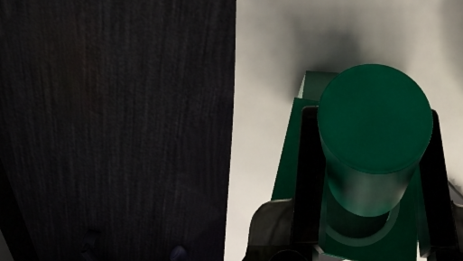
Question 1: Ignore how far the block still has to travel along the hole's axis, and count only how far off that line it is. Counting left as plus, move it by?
4.2 mm
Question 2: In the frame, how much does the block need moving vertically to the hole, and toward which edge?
3.2 mm, toward the bottom edge
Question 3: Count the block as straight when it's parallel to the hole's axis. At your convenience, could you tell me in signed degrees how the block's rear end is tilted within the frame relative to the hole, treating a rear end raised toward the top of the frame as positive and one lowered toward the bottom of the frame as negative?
+4°
